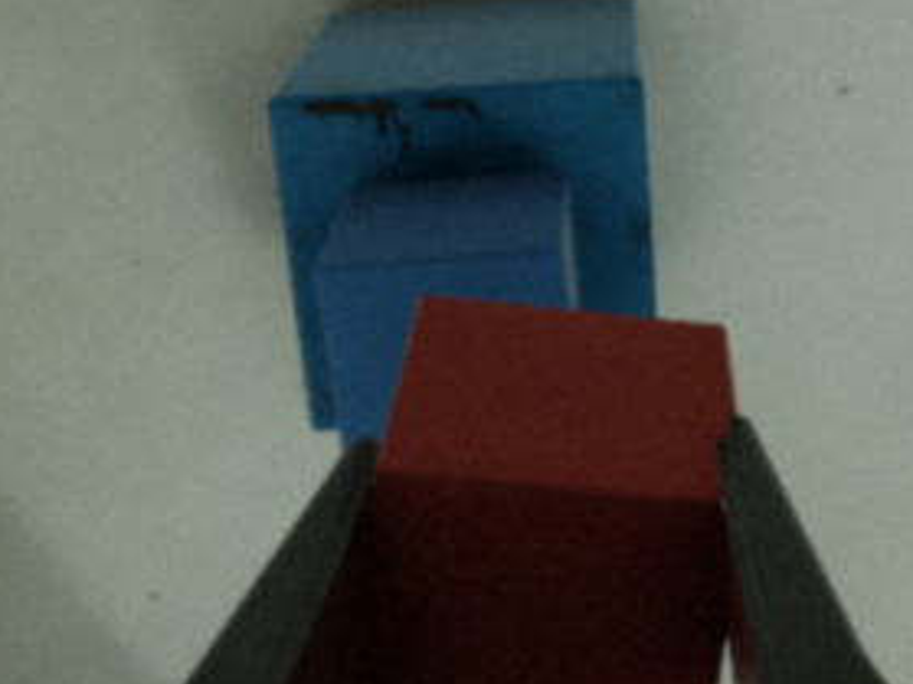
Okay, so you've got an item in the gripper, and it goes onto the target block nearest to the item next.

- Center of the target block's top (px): (451, 372)
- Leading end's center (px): (557, 441)
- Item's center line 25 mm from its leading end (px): (546, 612)
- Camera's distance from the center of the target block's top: 19.1 cm
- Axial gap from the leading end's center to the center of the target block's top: 37.5 mm
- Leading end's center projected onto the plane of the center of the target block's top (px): (568, 287)
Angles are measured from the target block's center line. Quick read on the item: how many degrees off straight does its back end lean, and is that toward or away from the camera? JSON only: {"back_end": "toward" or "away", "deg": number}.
{"back_end": "away", "deg": 4}
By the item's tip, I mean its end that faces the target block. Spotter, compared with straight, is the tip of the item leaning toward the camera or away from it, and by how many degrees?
Toward the camera, 4°
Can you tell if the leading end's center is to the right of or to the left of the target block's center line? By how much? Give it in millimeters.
Right, 12.3 mm
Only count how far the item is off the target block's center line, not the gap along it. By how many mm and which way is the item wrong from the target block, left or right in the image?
12.3 mm right
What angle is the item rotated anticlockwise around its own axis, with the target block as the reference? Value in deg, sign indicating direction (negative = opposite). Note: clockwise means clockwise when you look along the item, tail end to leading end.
-11
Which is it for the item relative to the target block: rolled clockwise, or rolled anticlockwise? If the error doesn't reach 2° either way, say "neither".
Clockwise
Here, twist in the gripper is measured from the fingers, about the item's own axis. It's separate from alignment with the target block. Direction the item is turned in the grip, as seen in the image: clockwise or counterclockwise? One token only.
clockwise
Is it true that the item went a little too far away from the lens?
No
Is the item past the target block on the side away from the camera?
No
